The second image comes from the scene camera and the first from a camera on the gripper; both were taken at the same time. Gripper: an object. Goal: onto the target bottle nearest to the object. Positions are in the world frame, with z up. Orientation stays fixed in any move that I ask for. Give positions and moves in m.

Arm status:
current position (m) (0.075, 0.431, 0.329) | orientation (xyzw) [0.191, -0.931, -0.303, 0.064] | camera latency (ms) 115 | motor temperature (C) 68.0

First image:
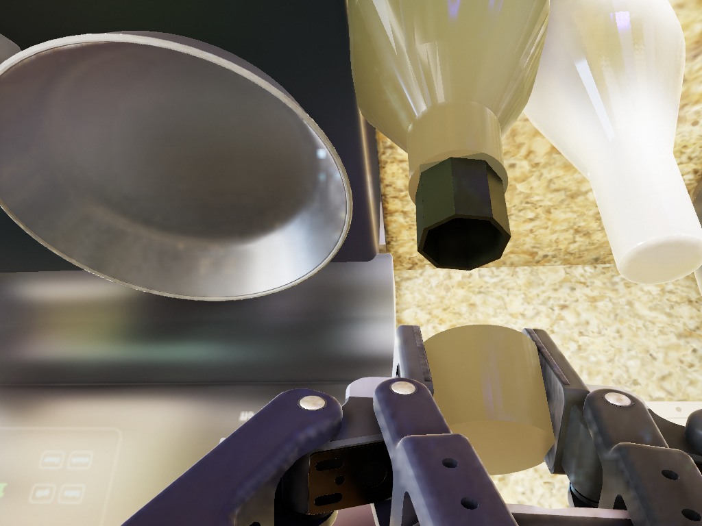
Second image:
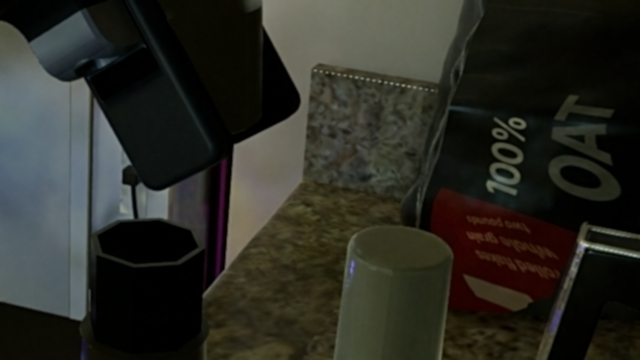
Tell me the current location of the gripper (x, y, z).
(0.075, 0.431, 0.329)
